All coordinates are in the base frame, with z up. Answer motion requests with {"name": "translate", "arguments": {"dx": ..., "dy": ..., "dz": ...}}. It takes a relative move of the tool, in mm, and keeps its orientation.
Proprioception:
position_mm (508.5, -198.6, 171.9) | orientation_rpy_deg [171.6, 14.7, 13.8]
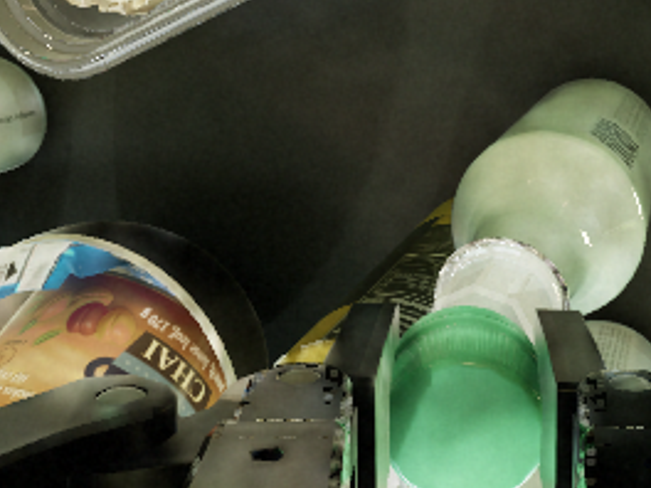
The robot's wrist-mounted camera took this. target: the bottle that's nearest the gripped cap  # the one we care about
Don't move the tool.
{"name": "translate", "arguments": {"dx": 0.0, "dy": 0.0, "dz": 0.0}}
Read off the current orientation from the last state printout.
[171.6, 14.7, 13.8]
